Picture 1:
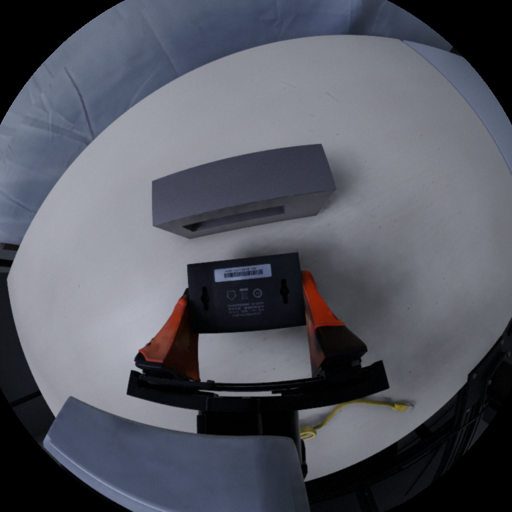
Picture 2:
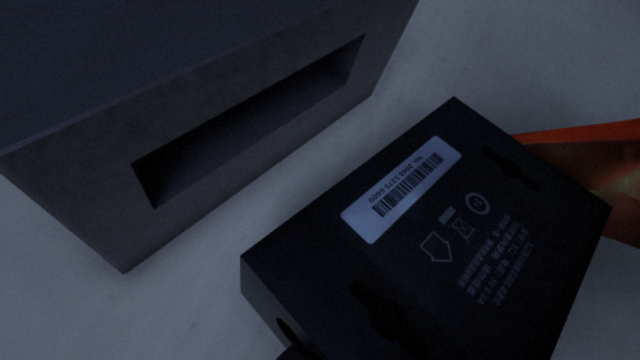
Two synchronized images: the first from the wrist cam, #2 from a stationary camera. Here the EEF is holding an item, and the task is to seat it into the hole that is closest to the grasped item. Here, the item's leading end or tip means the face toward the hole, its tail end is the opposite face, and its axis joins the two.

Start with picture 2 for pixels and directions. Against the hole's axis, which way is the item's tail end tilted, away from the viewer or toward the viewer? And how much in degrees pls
toward, 6.2°

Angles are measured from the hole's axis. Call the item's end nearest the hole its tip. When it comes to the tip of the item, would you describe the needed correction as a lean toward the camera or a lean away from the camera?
Toward

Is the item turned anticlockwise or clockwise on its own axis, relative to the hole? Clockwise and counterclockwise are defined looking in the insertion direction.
clockwise

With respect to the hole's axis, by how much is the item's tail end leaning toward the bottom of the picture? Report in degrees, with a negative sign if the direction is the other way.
-0.5

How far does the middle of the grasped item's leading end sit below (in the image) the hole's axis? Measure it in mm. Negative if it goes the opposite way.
-3.0

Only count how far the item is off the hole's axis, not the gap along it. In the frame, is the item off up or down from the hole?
up
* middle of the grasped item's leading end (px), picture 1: (242, 260)
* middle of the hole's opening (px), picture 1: (234, 219)
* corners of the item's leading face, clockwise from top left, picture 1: (186, 264), (298, 252), (294, 257), (197, 267)
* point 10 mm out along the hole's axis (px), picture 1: (236, 230)
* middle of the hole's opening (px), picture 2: (271, 111)
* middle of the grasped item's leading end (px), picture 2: (361, 180)
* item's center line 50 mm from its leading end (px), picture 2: (520, 322)
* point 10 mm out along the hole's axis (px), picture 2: (294, 133)
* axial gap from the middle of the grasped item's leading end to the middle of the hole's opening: 34.4 mm
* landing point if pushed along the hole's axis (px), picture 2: (277, 103)
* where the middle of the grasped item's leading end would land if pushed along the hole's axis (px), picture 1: (236, 217)

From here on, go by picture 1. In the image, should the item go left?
Yes

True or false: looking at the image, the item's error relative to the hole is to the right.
True
